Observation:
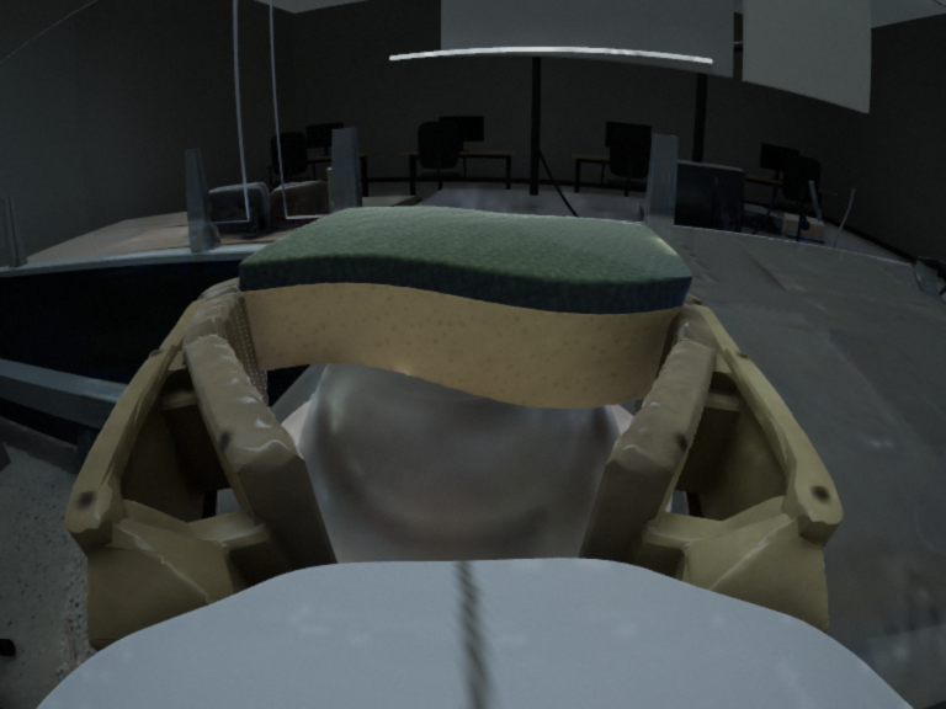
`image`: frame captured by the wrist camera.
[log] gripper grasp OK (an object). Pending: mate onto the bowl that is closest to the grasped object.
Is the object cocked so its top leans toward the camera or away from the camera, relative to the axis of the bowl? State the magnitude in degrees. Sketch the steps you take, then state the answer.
If it were straight, the object would be seen about 66° from end-on
It's seen about 67° from end-on
Its top leans 67 - 66 = 1° away from the camera, so its bottom points toward the camera
Answer: Away, 1°
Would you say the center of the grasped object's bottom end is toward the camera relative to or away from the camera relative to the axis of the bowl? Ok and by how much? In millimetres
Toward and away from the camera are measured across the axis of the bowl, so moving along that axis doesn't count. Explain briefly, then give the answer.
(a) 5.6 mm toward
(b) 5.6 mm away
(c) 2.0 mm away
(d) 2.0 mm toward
Bottom at (458, 331), bowl at (457, 346)
Gap along the axis ≈ 7.4 mm
Pushed straight on, it lands at (458, 354)
Its miss has a component of 8.0 px toward the camera
Scale that way ≈ 1.44 px/mm
Offset = 8.0 / 1.44 = 5.6 mm
Answer: a
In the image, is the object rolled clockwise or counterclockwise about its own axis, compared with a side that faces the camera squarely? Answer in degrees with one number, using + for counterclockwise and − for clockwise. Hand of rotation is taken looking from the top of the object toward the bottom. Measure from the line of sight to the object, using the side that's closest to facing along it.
-15
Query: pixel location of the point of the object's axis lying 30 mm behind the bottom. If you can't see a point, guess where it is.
(458, 230)
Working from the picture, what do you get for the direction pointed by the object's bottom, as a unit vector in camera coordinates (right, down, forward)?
[-0.01, 0.90, 0.44]
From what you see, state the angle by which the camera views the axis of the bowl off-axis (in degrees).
65°
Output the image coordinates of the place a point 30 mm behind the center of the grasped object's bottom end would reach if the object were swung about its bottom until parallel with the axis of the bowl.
(457, 230)
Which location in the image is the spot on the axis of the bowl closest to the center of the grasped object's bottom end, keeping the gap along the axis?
(457, 324)
